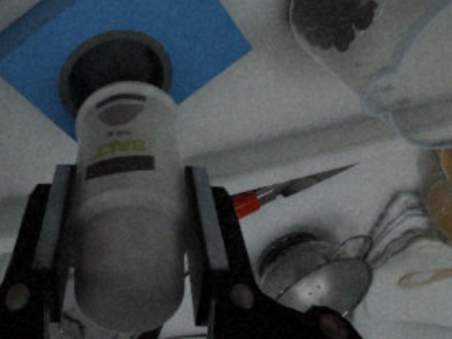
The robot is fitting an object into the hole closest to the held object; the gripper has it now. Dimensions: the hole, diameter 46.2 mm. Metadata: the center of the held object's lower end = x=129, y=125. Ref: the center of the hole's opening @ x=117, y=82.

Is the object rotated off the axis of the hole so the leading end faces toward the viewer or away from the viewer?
Away
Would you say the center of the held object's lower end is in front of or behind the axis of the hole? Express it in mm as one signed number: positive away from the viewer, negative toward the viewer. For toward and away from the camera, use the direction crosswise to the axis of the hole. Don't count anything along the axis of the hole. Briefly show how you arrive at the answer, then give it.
Leading end at x=129, y=125, hole at x=117, y=82
Gap along the axis ≈ 26.6 mm
Pushed straight in, it lands at x=118, y=89
Its miss has a component of 7.2 px away from the viewer
Scale that way ≈ 1.74 px/mm
Offset = 7.2 / 1.74 = 4.1 mm
Final answer: +4.1
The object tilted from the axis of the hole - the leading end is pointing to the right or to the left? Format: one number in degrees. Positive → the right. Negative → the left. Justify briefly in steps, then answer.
Leading end at x=129, y=125
50 mm back along its center line: x=129, y=232
If it were straight, that would be at x=162, y=229
The difference has a component of 31.8 px to the left
At about 3.31 px/mm, that's 31.8 / 3.31 = 9.6 mm
Its rear end leans asin(9.6 / 50) = 11° that way, so its leading end points to the right
Final answer: +11
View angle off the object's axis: 39 degrees
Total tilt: 12 degrees
